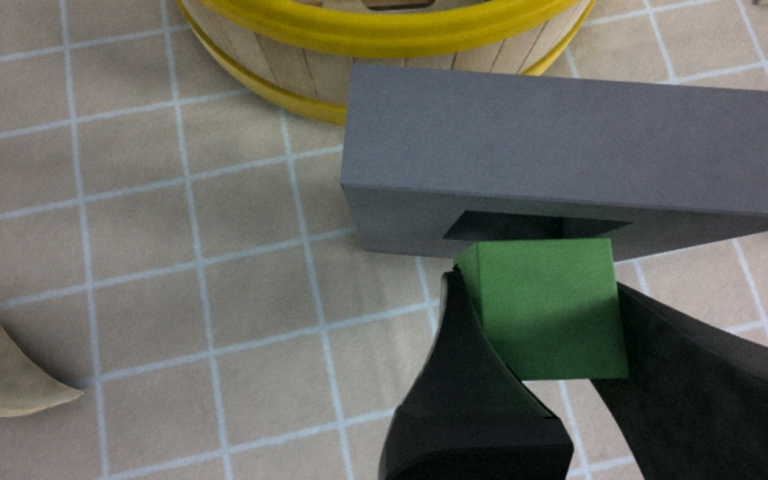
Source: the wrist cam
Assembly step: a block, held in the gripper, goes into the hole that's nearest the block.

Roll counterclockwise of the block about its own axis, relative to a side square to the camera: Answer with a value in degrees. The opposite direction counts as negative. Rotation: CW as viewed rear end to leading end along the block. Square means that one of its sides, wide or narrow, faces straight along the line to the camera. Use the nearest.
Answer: -19
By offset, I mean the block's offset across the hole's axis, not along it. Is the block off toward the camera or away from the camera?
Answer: away from the camera
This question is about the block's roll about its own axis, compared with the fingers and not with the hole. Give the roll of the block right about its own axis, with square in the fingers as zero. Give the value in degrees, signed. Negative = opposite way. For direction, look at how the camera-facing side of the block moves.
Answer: -1
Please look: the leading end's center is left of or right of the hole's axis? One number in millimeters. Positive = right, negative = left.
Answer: -0.1
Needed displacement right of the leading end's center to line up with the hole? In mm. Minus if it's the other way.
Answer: 0.1
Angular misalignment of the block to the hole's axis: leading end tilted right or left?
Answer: Left
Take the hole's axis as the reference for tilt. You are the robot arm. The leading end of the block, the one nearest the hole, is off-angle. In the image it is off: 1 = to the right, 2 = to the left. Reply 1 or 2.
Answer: 2
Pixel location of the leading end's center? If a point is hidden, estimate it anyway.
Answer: [520, 249]
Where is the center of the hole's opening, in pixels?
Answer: [521, 231]
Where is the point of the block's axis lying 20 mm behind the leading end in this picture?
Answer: [526, 318]
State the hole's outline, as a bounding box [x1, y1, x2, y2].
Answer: [440, 209, 636, 247]
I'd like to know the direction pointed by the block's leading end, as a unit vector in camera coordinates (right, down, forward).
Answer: [-0.03, -0.98, 0.19]
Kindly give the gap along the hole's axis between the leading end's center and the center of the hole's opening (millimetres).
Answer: 3.7
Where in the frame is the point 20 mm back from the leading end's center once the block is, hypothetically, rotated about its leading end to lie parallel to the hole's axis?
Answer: [519, 318]
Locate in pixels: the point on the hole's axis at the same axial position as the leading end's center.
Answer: [521, 245]
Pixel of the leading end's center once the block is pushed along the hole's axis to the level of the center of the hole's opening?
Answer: [520, 236]
